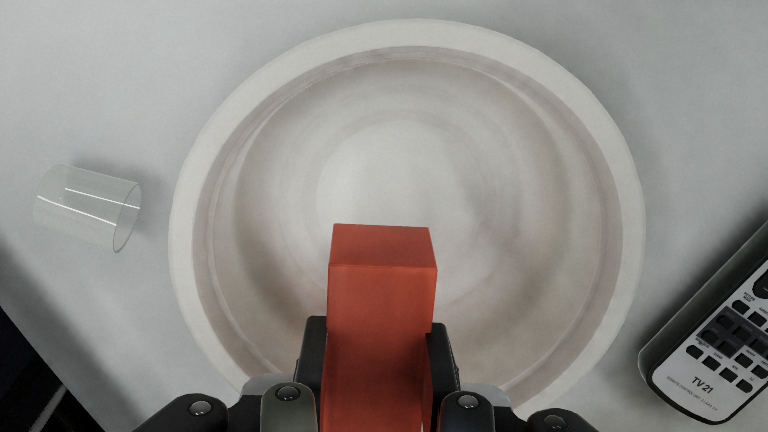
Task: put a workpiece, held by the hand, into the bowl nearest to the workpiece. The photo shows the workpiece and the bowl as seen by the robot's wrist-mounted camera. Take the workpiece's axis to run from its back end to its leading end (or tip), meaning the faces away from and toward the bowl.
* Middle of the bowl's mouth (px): (410, 264)
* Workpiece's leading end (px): (375, 310)
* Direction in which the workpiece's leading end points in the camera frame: [-0.02, -0.37, 0.93]
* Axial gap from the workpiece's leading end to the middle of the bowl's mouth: 8.8 mm
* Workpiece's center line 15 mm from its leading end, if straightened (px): (376, 336)
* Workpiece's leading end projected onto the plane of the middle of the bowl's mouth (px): (374, 297)

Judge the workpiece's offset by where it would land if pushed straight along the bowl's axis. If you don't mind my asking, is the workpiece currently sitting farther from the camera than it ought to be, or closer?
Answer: farther

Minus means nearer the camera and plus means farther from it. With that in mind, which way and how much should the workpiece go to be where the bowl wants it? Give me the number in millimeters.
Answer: -10.7 mm

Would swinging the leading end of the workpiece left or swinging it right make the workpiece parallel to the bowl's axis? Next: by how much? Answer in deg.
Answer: Left, 1°

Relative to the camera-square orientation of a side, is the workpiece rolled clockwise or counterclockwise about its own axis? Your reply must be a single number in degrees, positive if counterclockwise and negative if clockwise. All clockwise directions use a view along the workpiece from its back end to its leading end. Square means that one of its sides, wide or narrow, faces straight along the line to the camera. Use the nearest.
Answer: -5
